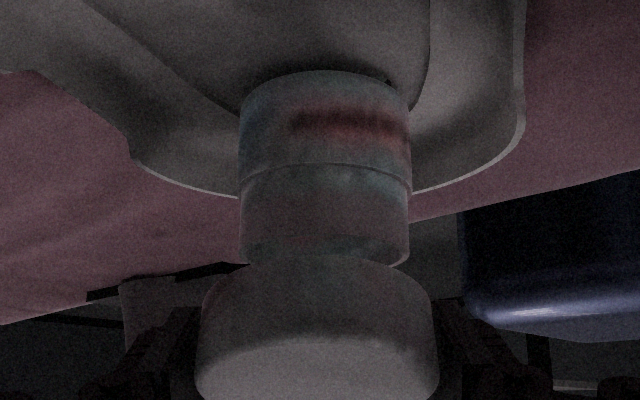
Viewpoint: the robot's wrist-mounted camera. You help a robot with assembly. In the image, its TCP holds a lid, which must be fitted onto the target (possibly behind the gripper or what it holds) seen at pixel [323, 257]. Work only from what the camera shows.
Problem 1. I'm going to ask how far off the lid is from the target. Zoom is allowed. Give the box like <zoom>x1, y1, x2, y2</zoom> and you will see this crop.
<zoom>140, 80, 460, 400</zoom>
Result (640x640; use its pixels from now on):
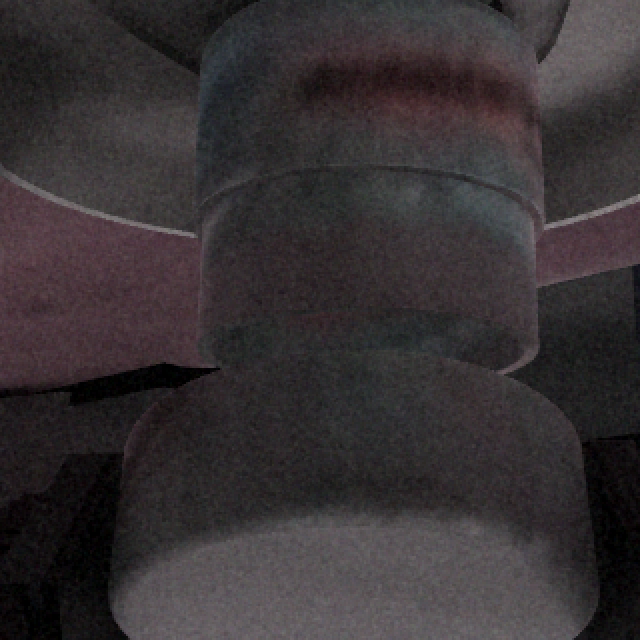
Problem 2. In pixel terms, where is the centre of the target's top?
[367, 355]
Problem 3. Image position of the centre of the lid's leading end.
[353, 467]
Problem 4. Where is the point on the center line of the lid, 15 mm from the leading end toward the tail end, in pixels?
[353, 586]
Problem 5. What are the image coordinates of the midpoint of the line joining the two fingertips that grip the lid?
[354, 529]
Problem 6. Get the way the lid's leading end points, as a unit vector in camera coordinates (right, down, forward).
[-0.01, -0.80, 0.60]
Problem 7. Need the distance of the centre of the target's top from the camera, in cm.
16.4 cm
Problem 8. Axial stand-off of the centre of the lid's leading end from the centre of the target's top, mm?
16.2 mm
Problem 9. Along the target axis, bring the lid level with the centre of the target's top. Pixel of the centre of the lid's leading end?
[354, 339]
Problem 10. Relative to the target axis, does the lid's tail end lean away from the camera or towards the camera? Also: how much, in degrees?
towards, 18°
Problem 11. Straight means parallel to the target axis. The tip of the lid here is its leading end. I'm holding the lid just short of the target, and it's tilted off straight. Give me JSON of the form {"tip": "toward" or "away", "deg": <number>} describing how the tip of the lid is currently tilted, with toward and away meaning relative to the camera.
{"tip": "away", "deg": 18}
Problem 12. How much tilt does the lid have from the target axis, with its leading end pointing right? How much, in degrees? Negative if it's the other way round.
-1
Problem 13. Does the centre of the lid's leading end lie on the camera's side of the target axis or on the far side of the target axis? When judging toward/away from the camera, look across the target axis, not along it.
camera's side
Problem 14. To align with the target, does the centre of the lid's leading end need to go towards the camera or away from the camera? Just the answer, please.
away
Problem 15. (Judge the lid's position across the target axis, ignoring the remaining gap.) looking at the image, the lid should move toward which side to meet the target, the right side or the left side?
the right side
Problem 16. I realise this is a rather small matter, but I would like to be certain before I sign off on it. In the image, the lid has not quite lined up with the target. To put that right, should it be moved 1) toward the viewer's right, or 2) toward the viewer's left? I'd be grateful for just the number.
1
